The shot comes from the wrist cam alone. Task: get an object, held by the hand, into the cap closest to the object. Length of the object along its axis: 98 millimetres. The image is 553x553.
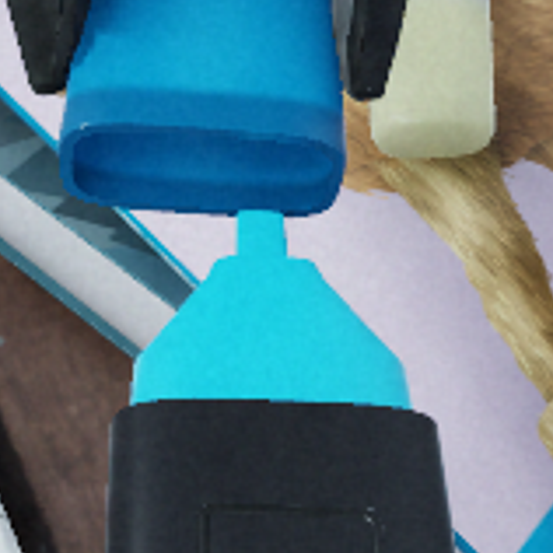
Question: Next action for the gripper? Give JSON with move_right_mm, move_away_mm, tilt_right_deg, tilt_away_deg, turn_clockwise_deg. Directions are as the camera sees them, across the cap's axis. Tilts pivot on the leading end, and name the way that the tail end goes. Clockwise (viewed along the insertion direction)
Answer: {"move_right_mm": -5.6, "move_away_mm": -3.5, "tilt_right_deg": -3, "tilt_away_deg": 5, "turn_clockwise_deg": 0}
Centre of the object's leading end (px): (259, 212)
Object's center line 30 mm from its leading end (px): (274, 493)
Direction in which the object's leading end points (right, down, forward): [-0.01, -0.76, 0.65]
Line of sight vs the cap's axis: 53°
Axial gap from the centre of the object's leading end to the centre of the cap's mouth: 0.0019 m
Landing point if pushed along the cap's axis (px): (259, 197)
